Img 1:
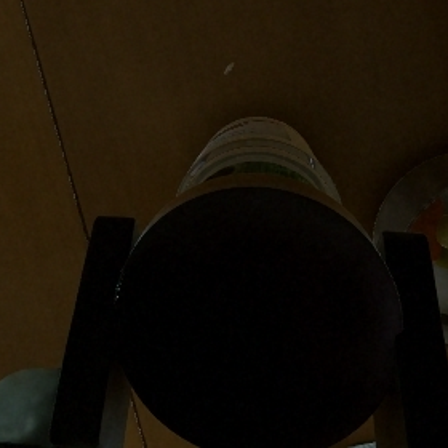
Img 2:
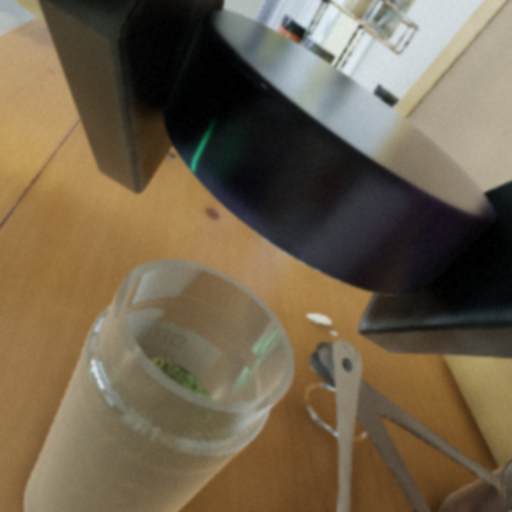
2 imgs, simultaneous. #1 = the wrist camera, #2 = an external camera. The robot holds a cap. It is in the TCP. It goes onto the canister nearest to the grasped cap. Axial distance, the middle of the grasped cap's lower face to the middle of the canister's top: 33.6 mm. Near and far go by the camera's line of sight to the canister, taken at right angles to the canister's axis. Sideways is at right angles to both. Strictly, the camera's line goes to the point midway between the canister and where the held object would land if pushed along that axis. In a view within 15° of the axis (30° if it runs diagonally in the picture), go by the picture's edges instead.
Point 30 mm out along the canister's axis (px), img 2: [296, 202]
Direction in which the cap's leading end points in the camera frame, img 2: [-0.47, 0.64, 0.61]
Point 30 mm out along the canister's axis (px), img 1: [255, 281]
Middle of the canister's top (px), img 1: [256, 236]

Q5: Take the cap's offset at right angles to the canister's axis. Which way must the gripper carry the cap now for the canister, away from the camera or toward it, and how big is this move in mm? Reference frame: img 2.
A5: Away from the camera, 2 mm.

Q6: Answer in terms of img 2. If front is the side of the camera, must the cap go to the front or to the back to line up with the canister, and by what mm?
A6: To the back, 2 mm.
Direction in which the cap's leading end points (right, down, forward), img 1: [0.14, -0.13, 0.98]
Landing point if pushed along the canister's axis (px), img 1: [254, 244]
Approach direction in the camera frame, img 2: [-0.47, 0.65, 0.59]
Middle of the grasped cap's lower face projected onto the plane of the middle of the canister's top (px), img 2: [208, 331]
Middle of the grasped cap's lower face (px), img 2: [306, 185]
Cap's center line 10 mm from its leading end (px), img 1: [253, 324]
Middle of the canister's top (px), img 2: [212, 326]
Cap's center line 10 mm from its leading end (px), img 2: [349, 122]
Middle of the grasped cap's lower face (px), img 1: [253, 299]
